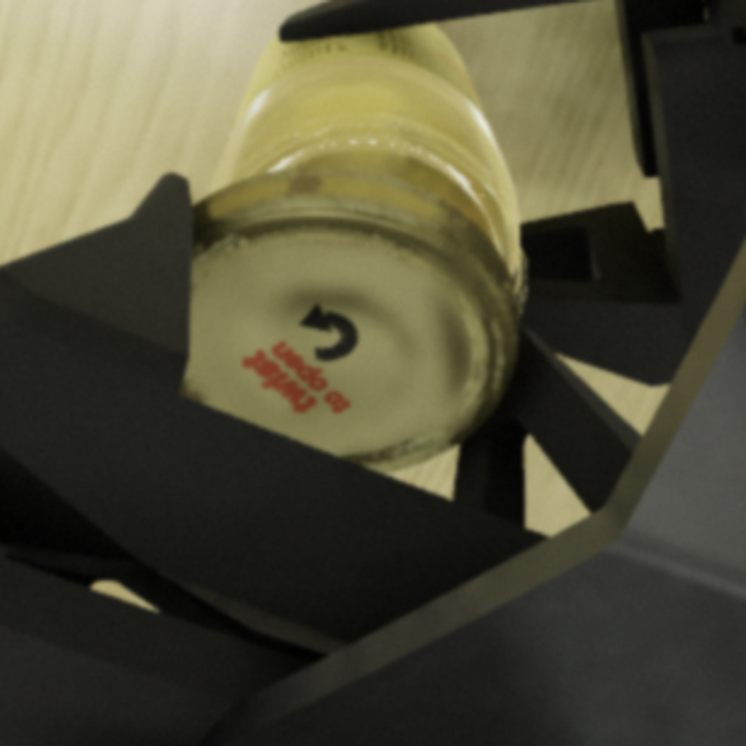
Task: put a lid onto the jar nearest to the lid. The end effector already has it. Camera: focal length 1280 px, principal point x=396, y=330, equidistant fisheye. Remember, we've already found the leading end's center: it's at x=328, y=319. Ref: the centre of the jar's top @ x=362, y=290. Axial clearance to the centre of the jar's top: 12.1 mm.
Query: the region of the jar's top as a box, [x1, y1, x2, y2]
[203, 135, 523, 434]
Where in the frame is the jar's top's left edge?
x=201, y=287
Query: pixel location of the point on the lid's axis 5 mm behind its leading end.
x=326, y=342
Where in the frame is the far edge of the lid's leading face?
x=329, y=447
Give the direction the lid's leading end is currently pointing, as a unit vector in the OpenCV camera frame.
[0.01, -0.68, 0.74]
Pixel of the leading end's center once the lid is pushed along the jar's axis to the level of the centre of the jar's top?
x=330, y=290
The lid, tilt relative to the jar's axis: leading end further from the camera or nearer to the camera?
nearer
